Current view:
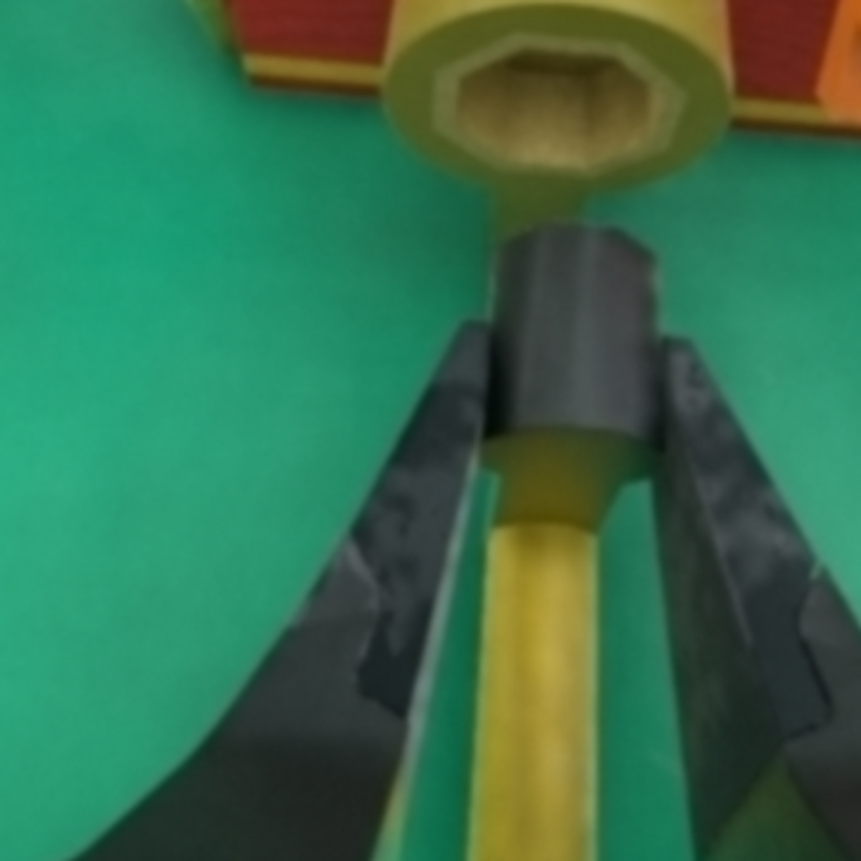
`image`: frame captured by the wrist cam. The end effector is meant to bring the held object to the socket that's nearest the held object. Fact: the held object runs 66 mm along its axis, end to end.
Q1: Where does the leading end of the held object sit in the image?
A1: [573, 263]
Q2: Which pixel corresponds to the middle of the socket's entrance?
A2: [556, 112]
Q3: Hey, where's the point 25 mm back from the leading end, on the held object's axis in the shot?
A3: [570, 445]
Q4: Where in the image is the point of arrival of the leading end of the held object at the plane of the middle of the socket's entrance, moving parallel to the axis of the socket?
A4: [576, 167]
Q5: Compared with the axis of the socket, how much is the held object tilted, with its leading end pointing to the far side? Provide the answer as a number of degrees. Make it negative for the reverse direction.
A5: 4
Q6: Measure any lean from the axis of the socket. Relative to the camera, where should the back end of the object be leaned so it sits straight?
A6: Away from the camera
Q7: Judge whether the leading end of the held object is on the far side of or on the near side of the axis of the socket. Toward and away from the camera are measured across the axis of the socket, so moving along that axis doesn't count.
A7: far side
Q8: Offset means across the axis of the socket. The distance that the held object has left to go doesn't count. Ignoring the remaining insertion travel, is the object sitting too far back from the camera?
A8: Yes.
